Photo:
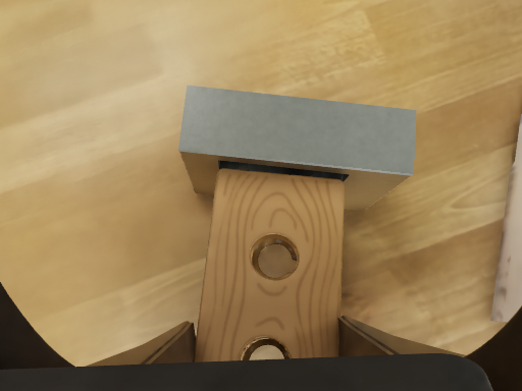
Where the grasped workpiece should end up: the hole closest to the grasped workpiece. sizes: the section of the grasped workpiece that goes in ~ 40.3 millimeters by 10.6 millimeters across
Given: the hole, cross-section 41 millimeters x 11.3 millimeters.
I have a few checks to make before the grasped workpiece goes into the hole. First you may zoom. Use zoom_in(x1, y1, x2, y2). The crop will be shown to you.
zoom_in(130, 111, 410, 391)
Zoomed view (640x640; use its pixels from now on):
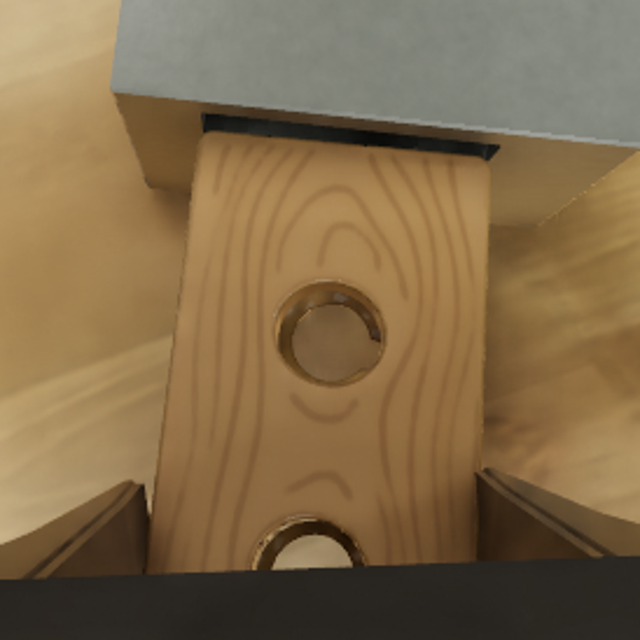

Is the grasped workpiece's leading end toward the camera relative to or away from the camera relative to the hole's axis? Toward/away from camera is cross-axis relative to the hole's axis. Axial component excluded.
Away

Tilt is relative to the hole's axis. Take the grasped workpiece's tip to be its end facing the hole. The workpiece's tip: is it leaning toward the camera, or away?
away

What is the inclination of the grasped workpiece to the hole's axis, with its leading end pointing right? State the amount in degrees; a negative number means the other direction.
0

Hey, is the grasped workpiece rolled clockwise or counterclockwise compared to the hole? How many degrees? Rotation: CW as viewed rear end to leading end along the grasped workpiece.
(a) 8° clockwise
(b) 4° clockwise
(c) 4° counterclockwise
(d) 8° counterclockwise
c

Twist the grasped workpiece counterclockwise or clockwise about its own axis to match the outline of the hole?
Clockwise
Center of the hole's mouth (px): (348, 138)
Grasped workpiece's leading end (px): (343, 148)
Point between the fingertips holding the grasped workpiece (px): (301, 501)
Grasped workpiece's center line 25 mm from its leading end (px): (329, 321)
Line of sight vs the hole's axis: 76°
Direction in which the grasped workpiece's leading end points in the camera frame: [0.09, -0.94, 0.33]

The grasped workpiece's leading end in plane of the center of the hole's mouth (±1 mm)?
Yes
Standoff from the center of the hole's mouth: 1 mm
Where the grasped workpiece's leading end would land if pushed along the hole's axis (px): (344, 142)
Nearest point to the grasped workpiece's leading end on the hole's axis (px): (348, 144)
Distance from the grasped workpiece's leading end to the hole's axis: 2 mm
